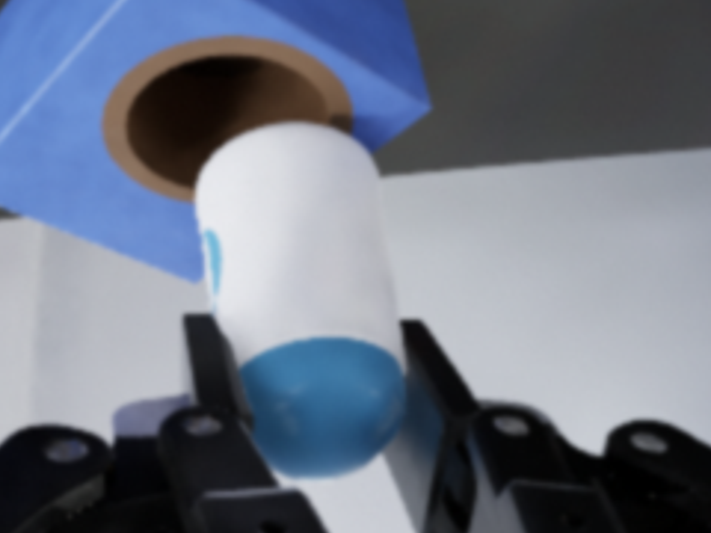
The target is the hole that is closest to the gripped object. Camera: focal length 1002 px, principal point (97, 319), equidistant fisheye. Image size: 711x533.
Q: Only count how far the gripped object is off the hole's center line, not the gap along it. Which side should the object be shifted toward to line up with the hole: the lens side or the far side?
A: the lens side
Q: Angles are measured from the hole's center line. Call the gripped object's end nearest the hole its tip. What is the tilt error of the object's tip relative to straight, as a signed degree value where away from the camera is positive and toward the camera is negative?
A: +5.7°
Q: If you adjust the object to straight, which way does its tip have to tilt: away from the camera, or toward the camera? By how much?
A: Toward the camera, 5.7 degrees
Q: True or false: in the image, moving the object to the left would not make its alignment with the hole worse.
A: True
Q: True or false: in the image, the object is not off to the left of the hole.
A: True
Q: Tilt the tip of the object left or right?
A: Right
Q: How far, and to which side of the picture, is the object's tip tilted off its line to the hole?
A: 1.9° to the left
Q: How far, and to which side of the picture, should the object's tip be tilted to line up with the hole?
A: 1.9° to the right
